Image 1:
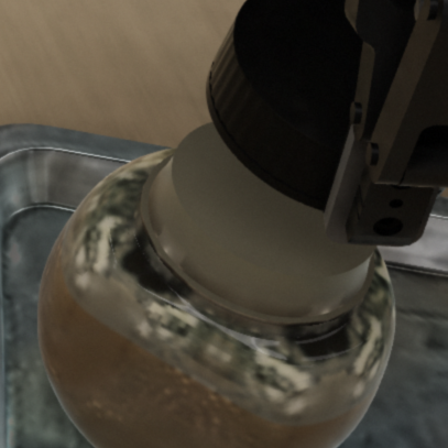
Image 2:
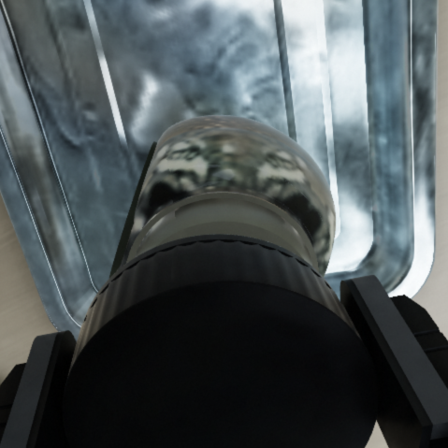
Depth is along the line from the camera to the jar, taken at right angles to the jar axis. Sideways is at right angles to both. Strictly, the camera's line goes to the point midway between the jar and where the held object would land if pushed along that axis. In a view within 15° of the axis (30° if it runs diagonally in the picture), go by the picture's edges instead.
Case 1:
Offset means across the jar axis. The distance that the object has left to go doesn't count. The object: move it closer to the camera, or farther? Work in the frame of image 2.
Farther
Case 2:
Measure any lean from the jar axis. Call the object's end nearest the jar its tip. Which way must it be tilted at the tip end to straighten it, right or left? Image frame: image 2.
right
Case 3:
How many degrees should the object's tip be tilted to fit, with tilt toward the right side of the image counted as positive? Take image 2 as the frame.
3°
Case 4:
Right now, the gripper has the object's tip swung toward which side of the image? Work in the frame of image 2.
Left
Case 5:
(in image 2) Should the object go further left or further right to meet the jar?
right
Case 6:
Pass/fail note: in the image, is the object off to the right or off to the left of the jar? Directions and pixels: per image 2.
Off to the left
